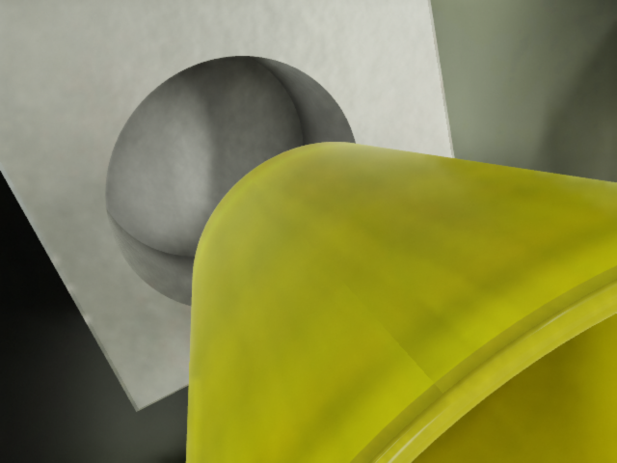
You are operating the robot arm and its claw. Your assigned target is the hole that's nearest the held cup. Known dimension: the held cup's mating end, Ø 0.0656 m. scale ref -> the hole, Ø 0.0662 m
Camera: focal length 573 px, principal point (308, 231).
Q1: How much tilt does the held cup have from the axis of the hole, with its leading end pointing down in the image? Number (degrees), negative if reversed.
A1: 1

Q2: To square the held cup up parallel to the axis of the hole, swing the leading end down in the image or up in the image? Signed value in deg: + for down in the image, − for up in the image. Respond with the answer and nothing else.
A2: -1

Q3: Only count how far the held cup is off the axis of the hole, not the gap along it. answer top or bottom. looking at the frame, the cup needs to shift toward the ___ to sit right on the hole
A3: top

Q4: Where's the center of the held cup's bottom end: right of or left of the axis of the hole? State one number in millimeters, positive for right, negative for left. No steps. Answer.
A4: 6.2

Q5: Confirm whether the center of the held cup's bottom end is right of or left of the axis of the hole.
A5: Right

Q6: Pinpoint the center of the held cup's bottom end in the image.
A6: (322, 268)

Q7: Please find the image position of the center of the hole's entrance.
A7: (243, 192)

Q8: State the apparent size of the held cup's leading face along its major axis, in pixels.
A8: 258

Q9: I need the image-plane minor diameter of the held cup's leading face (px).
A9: 222

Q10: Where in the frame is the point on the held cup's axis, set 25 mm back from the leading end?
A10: (370, 325)

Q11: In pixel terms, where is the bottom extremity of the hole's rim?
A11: (248, 307)

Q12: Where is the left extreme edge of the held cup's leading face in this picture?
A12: (192, 286)

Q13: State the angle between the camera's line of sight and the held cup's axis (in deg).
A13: 31

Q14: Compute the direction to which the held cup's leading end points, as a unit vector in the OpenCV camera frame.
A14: [-0.31, -0.34, 0.89]

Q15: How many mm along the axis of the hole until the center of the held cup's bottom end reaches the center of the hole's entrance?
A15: 33.4 mm

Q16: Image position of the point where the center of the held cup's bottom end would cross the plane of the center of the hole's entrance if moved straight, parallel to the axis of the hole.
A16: (267, 218)

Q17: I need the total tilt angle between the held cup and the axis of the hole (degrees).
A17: 6
